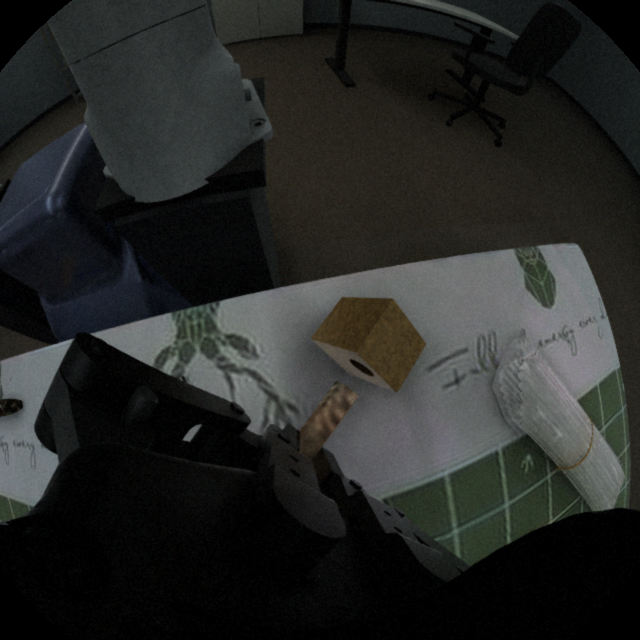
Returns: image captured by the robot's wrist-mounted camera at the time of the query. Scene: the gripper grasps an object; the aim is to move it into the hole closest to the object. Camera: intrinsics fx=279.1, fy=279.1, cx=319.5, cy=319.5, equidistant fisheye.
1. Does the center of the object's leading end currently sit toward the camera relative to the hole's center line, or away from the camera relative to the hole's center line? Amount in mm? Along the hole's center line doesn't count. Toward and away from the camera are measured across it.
Can't tell exactly from this view: somewhere between 9.0 mm toward and 2.0 mm away. I'd look again from closer, or from another side.
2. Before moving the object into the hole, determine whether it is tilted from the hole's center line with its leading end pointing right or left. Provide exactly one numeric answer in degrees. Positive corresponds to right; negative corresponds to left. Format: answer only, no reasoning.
-0.1
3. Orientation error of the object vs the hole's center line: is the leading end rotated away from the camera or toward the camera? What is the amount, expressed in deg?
0.4 deg away
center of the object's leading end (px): (347, 388)
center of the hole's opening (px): (361, 368)
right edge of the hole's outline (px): (373, 376)
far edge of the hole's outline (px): (360, 370)
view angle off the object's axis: 82.6 deg
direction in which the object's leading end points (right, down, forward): [0.59, -0.77, 0.27]
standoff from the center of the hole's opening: 13.2 mm
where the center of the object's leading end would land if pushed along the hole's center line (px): (362, 366)
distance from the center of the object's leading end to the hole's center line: 2.7 mm
